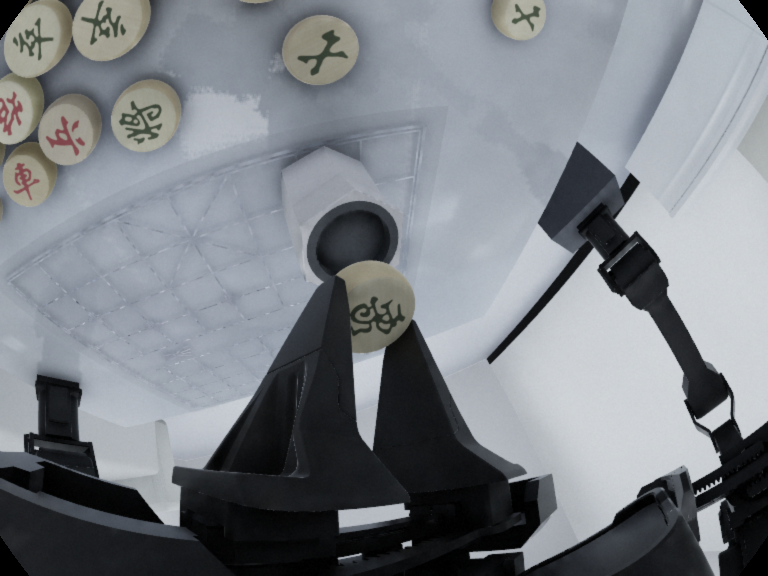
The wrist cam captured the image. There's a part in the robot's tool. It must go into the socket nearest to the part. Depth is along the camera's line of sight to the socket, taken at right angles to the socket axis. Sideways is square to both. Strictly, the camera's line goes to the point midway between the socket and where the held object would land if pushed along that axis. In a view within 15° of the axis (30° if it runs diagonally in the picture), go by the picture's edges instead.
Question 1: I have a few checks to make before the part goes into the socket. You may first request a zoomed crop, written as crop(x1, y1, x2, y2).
crop(270, 180, 450, 360)
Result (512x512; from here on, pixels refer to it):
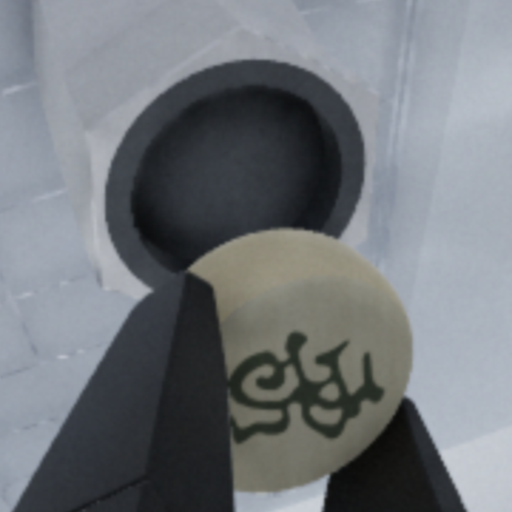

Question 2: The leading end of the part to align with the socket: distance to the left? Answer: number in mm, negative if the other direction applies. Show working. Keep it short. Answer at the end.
Leading end at x=260, y=339, socket at x=240, y=190
Gap along the axis ≈ 36.1 mm
Pushed straight in, it lands at x=189, y=217
Its miss has a component of 57.2 px to the left
Scale that way ≈ 5.86 px/mm
Offset = 57.2 / 5.86 = 9.8 mm
Answer: -9.8

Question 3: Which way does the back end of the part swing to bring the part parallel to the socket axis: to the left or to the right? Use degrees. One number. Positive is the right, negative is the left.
-4
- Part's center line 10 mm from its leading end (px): x=289, y=378
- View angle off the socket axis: 33°
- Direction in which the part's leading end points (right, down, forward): [-0.43, -0.49, 0.76]
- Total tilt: 5°
